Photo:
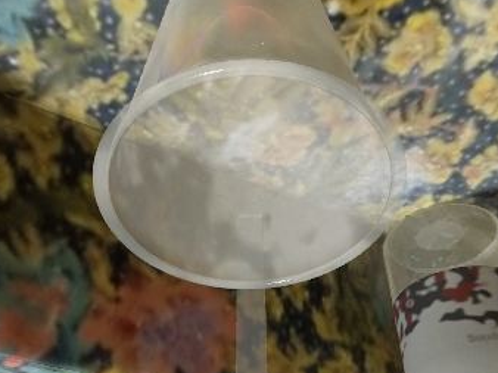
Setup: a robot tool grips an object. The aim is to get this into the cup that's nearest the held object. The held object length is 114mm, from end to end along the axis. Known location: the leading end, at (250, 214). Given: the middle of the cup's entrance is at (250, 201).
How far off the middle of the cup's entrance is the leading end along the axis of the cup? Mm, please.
1.8 mm

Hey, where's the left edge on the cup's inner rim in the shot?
(110, 207)

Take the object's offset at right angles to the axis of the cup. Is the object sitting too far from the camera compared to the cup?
Yes

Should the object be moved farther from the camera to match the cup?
No

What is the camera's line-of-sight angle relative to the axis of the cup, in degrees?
45

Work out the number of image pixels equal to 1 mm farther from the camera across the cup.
2.6

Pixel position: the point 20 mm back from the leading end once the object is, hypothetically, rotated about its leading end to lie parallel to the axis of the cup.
(252, 273)

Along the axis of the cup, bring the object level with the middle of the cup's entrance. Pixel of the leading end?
(249, 209)

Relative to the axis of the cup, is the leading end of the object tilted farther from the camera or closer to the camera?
closer

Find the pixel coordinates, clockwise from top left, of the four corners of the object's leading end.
(237, 212), (262, 212), (262, 216), (237, 216)

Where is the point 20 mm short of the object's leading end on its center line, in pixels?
(250, 277)

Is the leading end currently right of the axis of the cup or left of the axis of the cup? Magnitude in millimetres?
0.3 mm left

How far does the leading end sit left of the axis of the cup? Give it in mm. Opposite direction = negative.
0.3
